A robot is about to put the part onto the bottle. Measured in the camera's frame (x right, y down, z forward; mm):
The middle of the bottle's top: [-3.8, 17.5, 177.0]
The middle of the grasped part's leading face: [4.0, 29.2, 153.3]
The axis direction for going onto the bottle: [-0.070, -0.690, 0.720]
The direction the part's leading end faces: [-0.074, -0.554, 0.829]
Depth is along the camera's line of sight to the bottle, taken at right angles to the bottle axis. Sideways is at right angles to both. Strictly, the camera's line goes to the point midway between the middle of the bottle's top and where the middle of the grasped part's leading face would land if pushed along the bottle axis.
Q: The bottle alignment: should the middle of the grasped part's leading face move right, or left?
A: Left

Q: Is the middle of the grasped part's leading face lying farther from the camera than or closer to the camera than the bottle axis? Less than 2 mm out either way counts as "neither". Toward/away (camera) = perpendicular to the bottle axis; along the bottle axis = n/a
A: Closer

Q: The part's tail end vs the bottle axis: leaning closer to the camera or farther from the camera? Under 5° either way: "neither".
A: Closer

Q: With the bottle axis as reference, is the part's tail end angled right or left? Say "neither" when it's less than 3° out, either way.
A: neither
